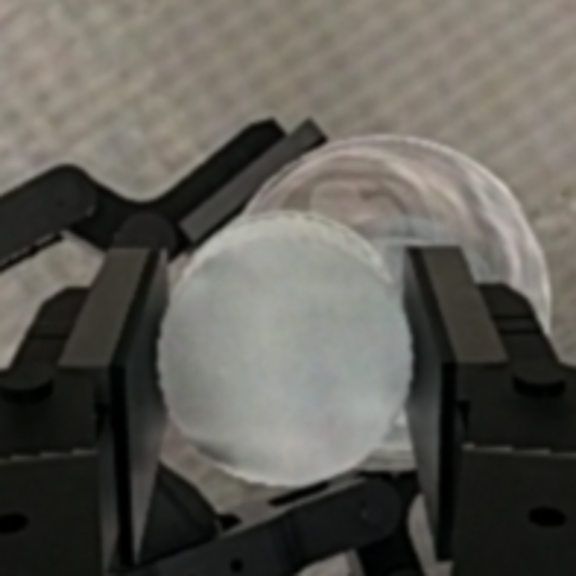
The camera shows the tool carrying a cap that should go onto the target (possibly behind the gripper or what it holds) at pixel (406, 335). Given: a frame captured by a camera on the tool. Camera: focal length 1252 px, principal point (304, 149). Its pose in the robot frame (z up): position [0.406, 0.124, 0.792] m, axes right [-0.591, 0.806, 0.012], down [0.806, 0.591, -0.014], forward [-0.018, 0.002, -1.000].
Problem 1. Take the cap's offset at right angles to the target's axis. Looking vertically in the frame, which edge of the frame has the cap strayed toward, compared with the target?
The top edge
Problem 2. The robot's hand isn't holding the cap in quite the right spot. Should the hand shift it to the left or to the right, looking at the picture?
It should shift it to the right.
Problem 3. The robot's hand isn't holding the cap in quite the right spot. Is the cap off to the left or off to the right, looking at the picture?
It's off to the left.
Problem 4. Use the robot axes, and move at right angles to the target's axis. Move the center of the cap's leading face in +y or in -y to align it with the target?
+y
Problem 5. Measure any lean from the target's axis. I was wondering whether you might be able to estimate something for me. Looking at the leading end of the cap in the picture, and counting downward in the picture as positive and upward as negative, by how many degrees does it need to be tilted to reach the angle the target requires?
+6°
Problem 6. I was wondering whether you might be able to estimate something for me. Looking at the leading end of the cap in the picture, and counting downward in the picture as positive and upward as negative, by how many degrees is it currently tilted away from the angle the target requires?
-6°
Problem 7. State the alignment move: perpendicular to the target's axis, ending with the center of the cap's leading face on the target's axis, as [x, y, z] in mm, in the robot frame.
[-8.1, 14.5, 0.0]
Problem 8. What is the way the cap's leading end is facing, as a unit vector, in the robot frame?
[-0.09, -0.04, -0.99]
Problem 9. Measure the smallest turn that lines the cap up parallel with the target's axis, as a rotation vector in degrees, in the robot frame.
[2, -5, 0]
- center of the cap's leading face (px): (286, 330)
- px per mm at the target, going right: 7.3
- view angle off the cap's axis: 13°
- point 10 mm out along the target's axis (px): (414, 346)
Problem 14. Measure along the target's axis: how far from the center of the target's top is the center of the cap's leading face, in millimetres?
Hard to tell when looking along the axis: about 0 to 17 mm. A look from the side would help.
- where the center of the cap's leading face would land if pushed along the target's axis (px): (286, 320)
